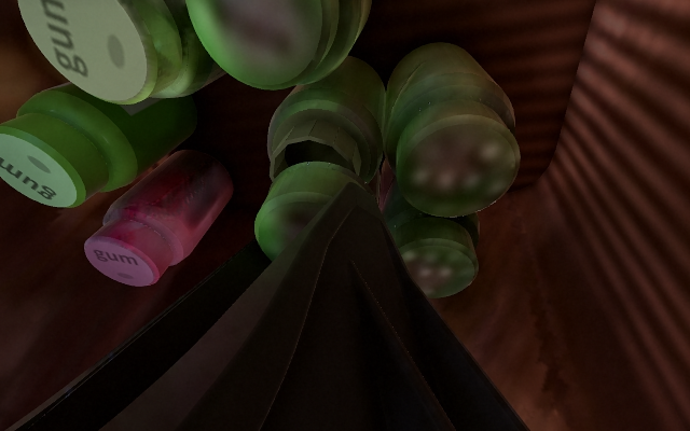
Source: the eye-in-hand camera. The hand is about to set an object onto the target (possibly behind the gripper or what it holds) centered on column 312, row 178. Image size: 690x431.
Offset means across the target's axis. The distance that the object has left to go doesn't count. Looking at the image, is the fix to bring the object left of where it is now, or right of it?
The fix is to bring it left.
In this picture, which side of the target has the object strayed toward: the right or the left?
It has strayed toward the right.
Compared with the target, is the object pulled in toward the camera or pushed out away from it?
Pushed out
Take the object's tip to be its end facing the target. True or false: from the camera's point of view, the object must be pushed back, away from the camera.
False
